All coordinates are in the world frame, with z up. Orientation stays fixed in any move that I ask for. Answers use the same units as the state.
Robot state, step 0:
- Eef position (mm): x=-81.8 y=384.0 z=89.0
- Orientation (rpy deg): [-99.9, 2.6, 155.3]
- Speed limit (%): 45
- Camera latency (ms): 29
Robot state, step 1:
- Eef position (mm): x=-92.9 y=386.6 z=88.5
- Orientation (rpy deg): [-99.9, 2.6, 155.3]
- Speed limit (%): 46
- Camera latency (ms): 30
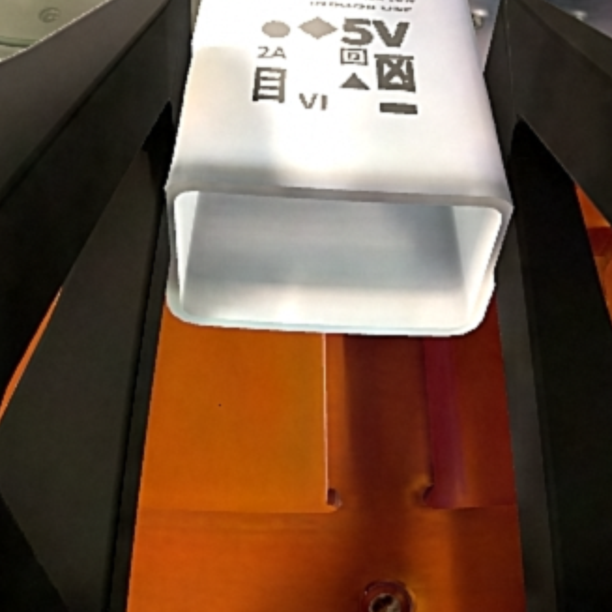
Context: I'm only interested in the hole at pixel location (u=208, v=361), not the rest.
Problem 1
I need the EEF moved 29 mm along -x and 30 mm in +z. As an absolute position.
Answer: x=-121.9 y=386.6 z=118.5

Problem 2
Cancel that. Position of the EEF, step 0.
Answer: x=-81.8 y=384.0 z=89.0
